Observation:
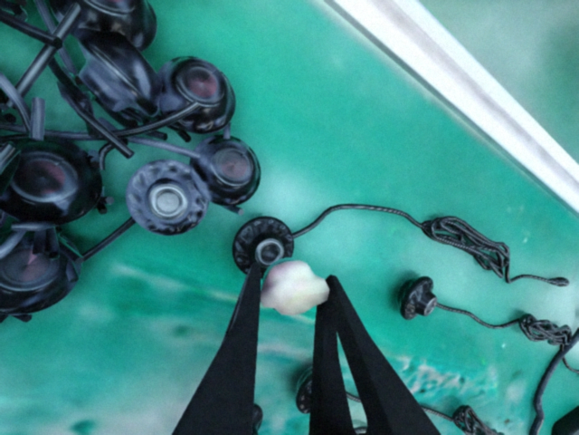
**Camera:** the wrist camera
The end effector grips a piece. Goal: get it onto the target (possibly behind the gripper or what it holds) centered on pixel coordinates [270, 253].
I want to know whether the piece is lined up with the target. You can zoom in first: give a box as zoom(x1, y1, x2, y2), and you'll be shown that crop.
zoom(220, 210, 330, 320)
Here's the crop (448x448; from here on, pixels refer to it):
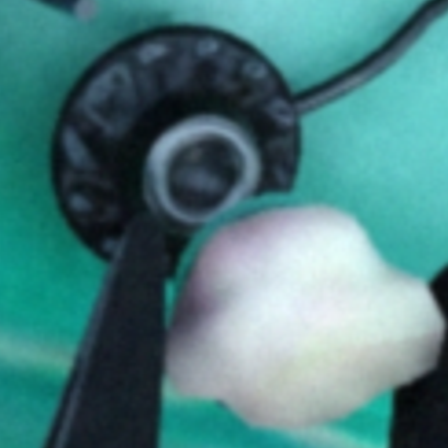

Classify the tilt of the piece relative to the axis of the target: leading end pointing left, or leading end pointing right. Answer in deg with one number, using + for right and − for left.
12
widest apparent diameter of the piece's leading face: 209 px
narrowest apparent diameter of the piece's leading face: 187 px
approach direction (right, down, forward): [-0.36, -0.18, 0.91]
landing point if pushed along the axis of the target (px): (194, 201)
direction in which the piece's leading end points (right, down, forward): [-0.17, -0.24, 0.96]
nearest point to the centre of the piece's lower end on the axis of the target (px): (287, 260)
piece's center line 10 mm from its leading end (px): (290, 332)

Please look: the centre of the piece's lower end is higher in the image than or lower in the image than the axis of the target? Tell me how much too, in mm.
3.7 mm lower

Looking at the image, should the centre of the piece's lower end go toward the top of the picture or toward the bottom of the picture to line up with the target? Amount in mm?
3.7 mm up

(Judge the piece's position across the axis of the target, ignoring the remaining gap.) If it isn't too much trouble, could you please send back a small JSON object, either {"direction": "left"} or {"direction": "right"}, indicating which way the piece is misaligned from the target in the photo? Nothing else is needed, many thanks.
{"direction": "left"}
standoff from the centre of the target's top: 33.6 mm
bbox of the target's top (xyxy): [142, 114, 262, 237]
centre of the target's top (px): (203, 176)

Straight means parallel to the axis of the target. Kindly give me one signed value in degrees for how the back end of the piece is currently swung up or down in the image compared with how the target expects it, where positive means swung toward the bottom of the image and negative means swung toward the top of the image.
+3°

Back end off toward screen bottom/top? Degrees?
Toward screen bottom, 3°
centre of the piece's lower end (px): (276, 290)
